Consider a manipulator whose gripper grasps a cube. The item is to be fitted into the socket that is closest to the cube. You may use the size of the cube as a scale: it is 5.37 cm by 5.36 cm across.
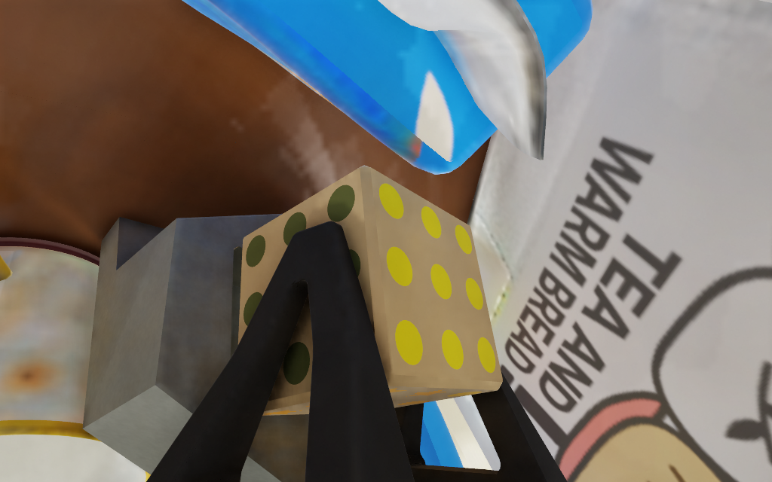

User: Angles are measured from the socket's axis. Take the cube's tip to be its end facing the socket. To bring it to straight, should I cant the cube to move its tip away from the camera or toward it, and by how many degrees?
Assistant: Tip toward the camera, 8°
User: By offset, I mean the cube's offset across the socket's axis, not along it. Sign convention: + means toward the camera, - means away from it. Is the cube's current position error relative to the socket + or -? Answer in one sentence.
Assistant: The error is +.
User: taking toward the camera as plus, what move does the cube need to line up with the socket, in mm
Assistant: -16.7 mm
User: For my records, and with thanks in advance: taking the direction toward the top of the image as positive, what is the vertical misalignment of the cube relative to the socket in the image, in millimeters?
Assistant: -3.1 mm
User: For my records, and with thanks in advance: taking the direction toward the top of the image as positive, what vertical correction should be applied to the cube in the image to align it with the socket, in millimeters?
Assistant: +3.1 mm
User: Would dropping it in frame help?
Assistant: No
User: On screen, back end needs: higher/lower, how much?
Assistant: Higher, 6°
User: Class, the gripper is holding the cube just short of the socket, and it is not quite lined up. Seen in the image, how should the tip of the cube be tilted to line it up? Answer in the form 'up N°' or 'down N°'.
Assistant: down 6°
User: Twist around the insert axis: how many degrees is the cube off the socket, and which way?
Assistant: 5°, counterclockwise
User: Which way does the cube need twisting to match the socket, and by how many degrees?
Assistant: Clockwise, 5°
